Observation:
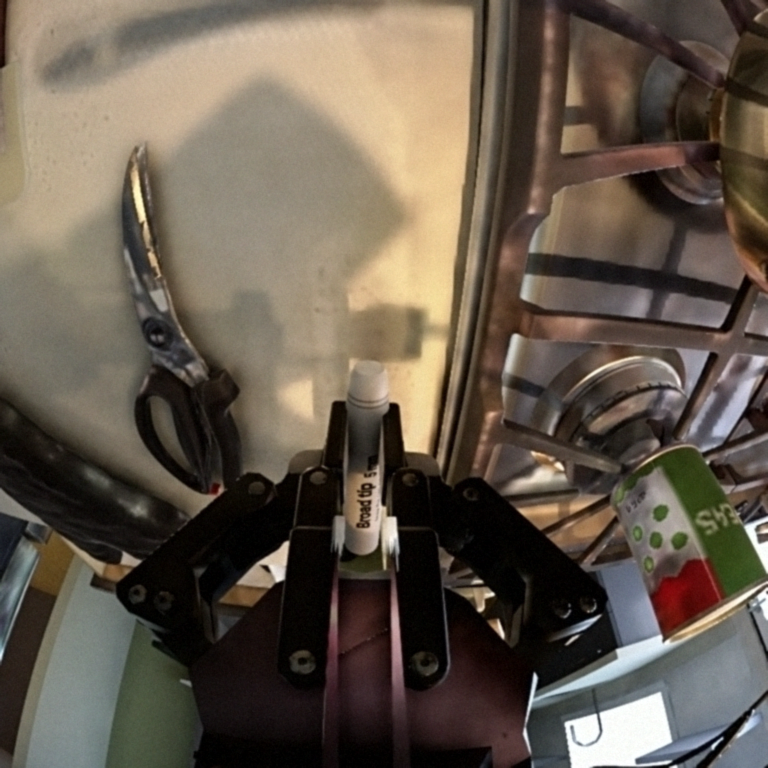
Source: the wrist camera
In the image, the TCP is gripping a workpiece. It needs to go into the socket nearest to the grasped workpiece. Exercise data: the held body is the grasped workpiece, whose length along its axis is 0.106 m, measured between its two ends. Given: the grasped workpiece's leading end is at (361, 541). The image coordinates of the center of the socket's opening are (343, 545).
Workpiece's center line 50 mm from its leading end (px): (363, 477)

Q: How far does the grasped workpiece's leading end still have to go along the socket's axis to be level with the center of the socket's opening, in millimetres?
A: Hard to tell when looking along the axis: probably 4 to 27 mm. A look from the side would settle it.
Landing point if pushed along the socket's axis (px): (361, 542)

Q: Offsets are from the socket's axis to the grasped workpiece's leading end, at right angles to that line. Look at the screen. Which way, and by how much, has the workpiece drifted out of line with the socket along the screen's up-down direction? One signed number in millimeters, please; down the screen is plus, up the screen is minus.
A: -1.8 mm

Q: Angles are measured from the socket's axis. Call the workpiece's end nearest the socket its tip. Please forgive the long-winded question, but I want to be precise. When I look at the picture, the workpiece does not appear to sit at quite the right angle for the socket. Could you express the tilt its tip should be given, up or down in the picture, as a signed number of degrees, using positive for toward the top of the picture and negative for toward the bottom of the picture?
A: +27.8°

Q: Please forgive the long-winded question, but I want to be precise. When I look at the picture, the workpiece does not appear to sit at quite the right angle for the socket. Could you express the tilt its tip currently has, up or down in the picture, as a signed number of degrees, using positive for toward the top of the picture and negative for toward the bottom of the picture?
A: -27.8°

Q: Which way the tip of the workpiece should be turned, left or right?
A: It should be turned to the right.

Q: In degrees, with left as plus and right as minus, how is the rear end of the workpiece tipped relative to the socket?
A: -2.6°
